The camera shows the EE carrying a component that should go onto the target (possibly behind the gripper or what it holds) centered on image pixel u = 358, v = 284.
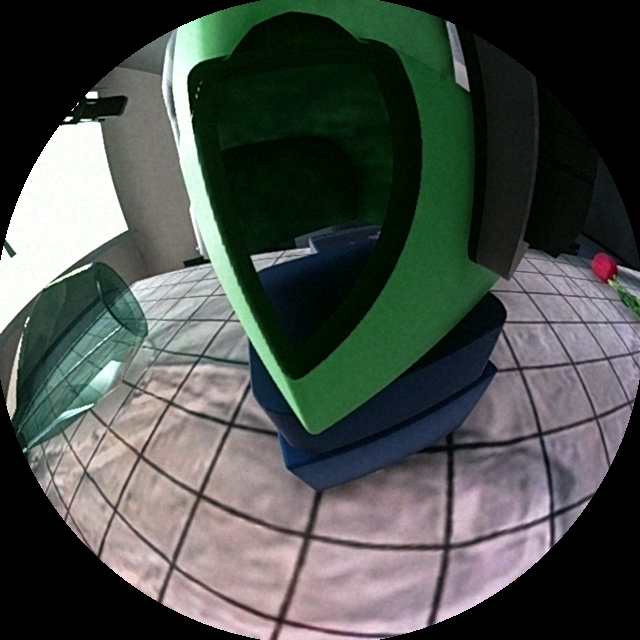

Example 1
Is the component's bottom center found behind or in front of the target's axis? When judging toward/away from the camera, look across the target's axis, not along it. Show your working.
Bottom at (349, 265), target at (358, 284)
Gap along the axis ≈ 4.0 mm
Pushed straight on, it lands at (351, 278)
Its miss has a component of 6.1 px away from the viewer
Scale that way ≈ 1.81 px/mm
Offset = 6.1 / 1.81 = 3.4 mm
So: behind
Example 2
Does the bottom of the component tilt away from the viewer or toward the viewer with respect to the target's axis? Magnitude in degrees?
away, 4°
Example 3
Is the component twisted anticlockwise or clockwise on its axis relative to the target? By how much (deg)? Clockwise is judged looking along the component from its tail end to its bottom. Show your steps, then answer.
Across its bottom, its midline runs from (237, 316) to (418, 238)
Matched to the target, that would run from (232, 296) to (437, 248)
So it's rolled about 17° anticlockwise
So: anticlockwise, 17°
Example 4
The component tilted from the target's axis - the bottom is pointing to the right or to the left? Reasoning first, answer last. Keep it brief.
Bottom at (349, 265)
30 mm back along its center line: (342, 148)
If it were straight, that would be at (333, 149)
The difference has a component of 9.5 px to the right
At about 4.6 px/mm, that's 9.5 / 4.6 = 2.1 mm
Its tail end leans asin(2.1 / 30) = 4° that way, so its bottom points to the left
So: left
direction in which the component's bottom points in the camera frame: [0.10, 0.73, 0.67]
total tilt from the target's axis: 6°
